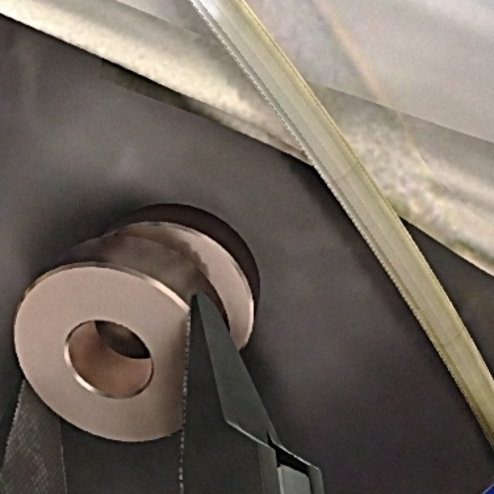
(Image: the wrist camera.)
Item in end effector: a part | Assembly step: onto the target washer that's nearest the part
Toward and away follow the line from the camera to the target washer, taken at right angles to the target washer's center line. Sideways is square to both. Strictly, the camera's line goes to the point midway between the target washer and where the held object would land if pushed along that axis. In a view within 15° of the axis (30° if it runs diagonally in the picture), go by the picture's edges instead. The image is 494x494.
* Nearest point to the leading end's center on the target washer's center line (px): (146, 332)
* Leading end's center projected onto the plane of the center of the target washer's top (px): (146, 302)
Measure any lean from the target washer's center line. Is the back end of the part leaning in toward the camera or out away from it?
away
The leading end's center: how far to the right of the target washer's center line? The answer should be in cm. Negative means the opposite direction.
-0.32
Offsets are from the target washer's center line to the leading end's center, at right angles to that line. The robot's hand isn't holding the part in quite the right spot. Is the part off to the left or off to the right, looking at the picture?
It's off to the left.
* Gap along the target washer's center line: 1.04 cm
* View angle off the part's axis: 36.0°
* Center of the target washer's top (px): (159, 309)
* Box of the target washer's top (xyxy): [72, 222, 253, 387]
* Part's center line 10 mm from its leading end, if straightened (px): (116, 349)
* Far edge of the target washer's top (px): (120, 374)
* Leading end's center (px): (132, 325)
